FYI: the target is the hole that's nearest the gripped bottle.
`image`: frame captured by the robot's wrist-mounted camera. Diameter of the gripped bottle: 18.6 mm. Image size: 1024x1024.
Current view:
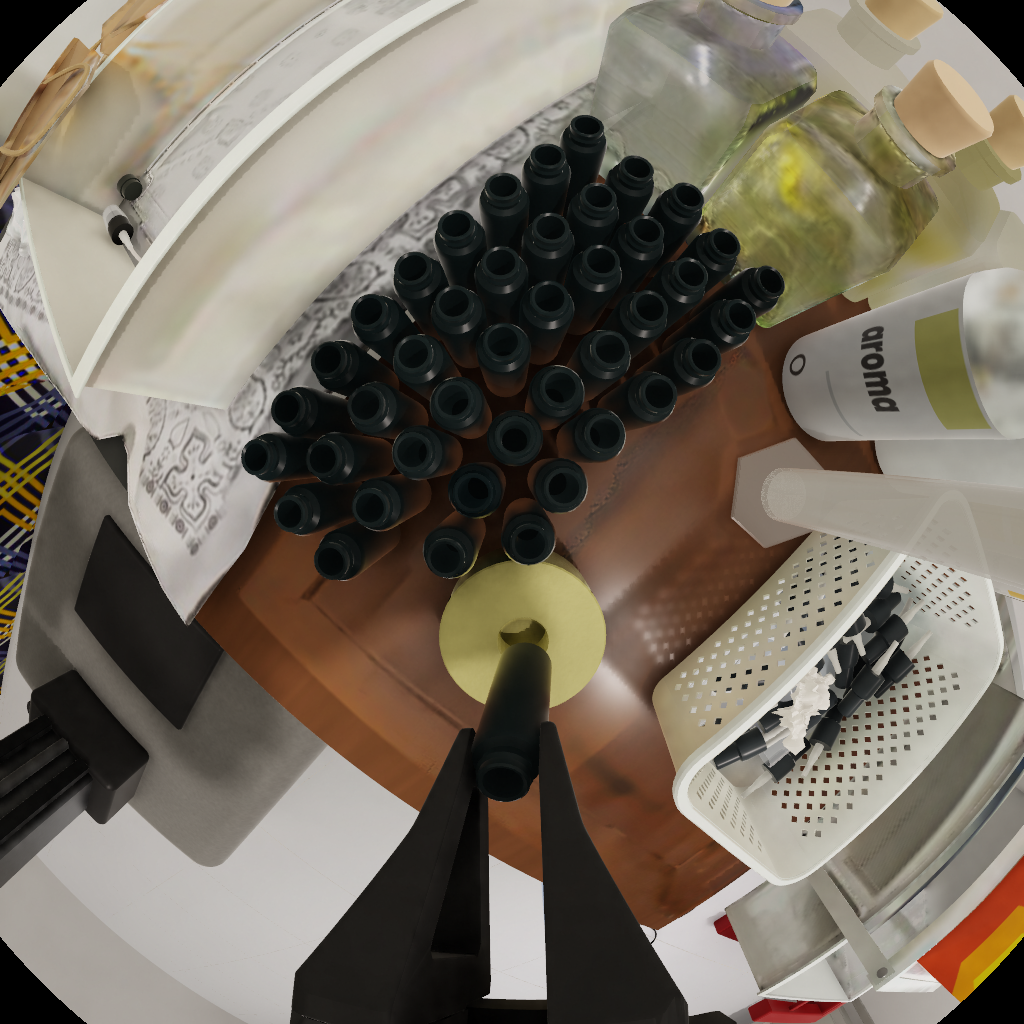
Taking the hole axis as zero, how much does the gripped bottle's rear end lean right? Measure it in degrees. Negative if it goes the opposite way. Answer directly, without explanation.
-6
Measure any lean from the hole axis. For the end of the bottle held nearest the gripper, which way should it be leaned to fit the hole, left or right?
right
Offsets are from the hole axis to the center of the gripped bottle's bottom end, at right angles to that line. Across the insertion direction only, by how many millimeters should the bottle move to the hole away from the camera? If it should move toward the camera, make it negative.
+2.0 mm
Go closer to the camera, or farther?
Farther.
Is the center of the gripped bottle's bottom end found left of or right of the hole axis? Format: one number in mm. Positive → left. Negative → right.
-0.3
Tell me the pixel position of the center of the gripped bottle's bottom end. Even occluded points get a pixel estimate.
(525, 665)
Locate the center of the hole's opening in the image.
(522, 641)
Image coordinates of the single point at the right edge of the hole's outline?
(548, 640)
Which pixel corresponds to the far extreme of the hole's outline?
(524, 665)
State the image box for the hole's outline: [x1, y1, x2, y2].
[496, 617, 548, 665]
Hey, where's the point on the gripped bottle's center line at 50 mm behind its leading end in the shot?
(509, 750)
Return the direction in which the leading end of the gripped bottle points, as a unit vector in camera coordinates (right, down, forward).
[0.11, -0.13, 0.99]
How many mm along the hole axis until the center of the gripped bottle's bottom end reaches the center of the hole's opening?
26.7 mm
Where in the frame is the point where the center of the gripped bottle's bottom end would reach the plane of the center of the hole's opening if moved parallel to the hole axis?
(523, 637)
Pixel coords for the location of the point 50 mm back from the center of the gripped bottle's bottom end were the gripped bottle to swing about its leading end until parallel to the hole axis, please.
(530, 748)
